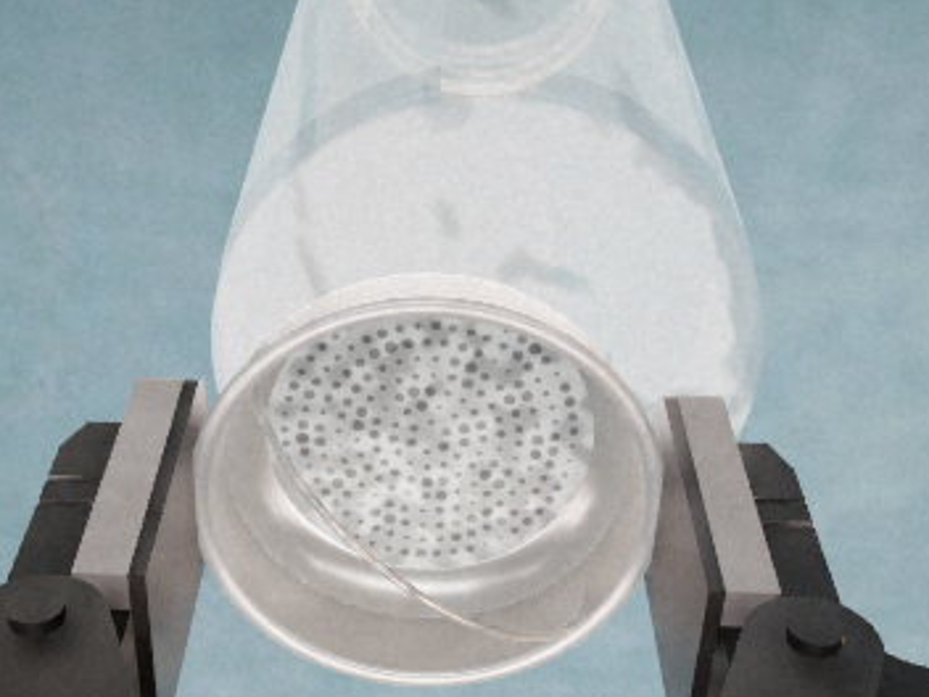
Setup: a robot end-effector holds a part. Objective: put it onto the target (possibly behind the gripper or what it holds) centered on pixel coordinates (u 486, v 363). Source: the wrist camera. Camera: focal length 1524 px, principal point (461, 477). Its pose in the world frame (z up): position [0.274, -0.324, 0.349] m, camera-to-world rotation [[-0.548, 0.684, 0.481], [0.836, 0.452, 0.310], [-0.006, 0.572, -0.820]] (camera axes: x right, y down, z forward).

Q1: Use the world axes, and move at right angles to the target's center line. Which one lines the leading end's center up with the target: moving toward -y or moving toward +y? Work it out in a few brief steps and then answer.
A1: Move to the right ≈ 6.6 mm, along [-0.54, 0.84, 0.00]
Move away from the viewer ≈ -4.2 mm, along [0.84, 0.54, 0.00]
y: 6.6 × 0.84 + -4.2 × 0.54 = 3.3 mm
So: +y
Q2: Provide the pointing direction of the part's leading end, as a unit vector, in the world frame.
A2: [0.01, -0.01, -1.00]
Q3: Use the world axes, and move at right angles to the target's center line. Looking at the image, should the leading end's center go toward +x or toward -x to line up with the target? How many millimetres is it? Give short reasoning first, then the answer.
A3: Move to the right ≈ 6.6 mm, along [-0.54, 0.84, 0.00]
Move away from the viewer ≈ -4.2 mm, along [0.84, 0.54, 0.00]
x: 6.6 × -0.54 + -4.2 × 0.84 = -7.1 mm
So: 7.1 mm -x
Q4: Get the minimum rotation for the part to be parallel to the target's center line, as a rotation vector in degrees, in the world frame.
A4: [0, 1, 0]
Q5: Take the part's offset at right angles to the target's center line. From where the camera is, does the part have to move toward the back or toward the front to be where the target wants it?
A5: front
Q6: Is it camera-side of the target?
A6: No.
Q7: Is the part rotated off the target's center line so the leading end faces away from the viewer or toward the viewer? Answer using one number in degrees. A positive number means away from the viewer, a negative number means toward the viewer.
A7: 0
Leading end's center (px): (429, 435)
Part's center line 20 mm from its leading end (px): (427, 538)
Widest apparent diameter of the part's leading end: 364 px
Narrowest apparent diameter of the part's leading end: 304 px
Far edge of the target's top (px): (481, 580)
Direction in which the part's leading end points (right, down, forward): [-0.01, -0.57, 0.82]
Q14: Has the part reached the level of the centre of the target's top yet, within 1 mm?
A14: No
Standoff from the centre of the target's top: 9.6 mm
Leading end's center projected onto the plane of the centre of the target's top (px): (431, 392)
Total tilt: 1°
